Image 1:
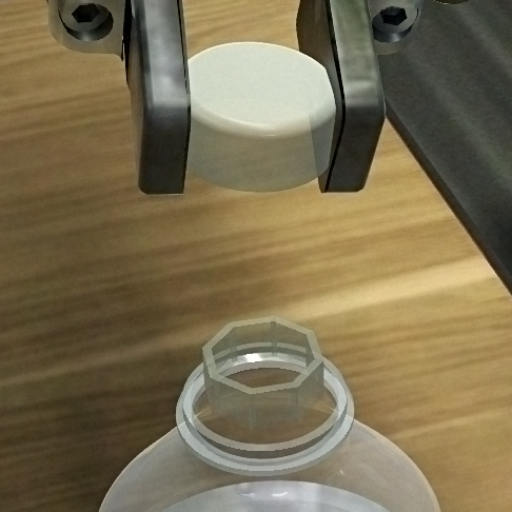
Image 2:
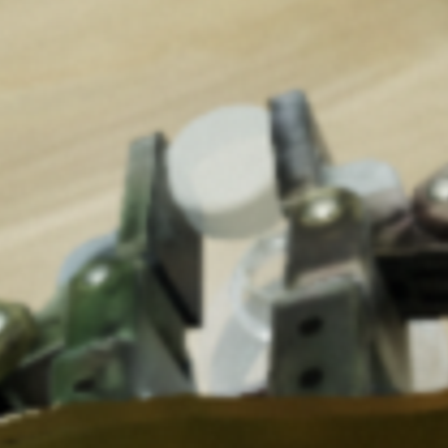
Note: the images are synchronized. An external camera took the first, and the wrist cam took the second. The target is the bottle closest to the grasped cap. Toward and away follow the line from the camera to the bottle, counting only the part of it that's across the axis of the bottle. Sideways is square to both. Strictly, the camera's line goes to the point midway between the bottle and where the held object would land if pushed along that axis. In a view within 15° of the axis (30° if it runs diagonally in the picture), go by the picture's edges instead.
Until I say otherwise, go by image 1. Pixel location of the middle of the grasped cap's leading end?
(252, 143)
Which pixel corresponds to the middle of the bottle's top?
(262, 353)
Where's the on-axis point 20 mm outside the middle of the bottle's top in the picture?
(259, 256)
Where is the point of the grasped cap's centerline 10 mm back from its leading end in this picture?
(257, 89)
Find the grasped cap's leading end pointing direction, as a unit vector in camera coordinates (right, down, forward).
[-0.12, 0.81, 0.58]
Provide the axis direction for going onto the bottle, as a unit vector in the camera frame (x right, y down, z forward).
[-0.02, 0.83, 0.56]
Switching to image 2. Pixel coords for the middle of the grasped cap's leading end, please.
(243, 186)
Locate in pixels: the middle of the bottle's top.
(281, 262)
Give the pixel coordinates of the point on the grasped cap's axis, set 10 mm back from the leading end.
(225, 157)
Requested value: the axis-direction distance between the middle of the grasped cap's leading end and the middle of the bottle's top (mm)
38.5 mm
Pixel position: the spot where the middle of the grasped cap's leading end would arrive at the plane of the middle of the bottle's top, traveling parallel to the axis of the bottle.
(285, 278)
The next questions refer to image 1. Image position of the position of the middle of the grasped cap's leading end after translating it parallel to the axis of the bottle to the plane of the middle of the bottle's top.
(258, 336)
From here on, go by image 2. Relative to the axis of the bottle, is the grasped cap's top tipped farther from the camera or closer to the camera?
farther
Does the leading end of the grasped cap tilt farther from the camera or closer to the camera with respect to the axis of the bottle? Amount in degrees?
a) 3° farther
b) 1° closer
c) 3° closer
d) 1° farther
c
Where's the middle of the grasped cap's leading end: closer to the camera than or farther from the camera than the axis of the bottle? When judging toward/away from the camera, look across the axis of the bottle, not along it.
closer
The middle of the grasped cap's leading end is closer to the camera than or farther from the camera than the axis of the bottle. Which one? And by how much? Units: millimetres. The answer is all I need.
closer, 4.5 mm
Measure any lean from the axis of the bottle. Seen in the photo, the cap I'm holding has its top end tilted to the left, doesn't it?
Yes
